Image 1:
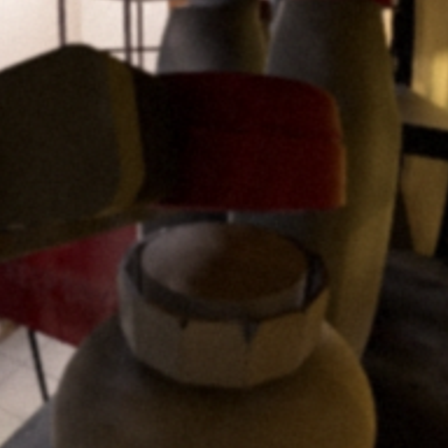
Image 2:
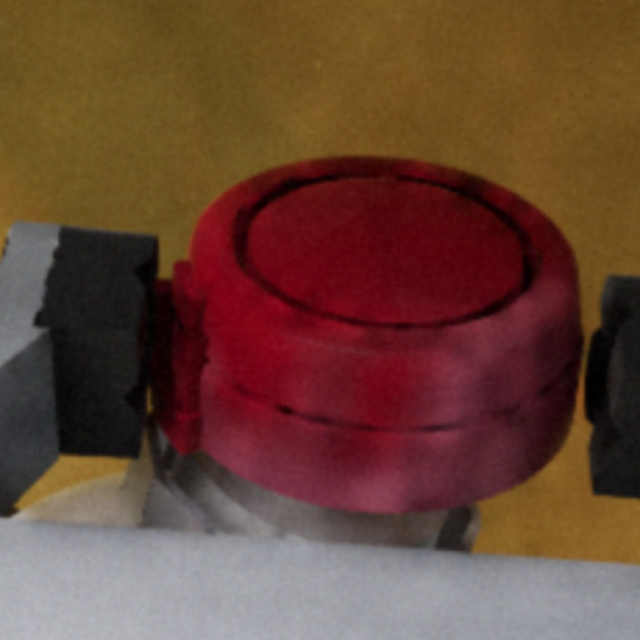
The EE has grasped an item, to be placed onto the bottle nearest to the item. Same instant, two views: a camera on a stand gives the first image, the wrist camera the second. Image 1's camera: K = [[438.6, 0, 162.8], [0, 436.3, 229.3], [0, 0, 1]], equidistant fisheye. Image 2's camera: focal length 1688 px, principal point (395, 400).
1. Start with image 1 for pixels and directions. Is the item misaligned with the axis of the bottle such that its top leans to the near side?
No
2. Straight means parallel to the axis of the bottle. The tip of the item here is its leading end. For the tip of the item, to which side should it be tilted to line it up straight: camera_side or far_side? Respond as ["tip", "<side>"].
["tip", "far_side"]
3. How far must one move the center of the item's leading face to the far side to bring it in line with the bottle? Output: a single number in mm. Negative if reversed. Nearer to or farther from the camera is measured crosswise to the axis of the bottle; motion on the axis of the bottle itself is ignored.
0.5
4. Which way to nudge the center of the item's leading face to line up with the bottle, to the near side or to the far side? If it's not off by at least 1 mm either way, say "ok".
ok
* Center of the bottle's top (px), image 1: (224, 255)
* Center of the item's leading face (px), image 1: (215, 198)
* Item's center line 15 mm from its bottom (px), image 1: (217, 113)
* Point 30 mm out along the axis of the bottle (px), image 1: (229, 92)
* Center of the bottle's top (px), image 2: (321, 460)
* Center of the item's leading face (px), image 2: (362, 389)
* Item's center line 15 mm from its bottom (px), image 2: (373, 271)
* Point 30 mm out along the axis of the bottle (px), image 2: (411, 233)
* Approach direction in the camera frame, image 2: [-0.33, 0.80, 0.49]
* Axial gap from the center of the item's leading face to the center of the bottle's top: 11.5 mm
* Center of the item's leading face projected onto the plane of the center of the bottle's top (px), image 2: (329, 471)
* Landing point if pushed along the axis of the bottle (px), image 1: (213, 256)
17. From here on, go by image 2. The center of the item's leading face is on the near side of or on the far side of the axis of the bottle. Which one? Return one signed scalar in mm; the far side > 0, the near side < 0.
-1.6
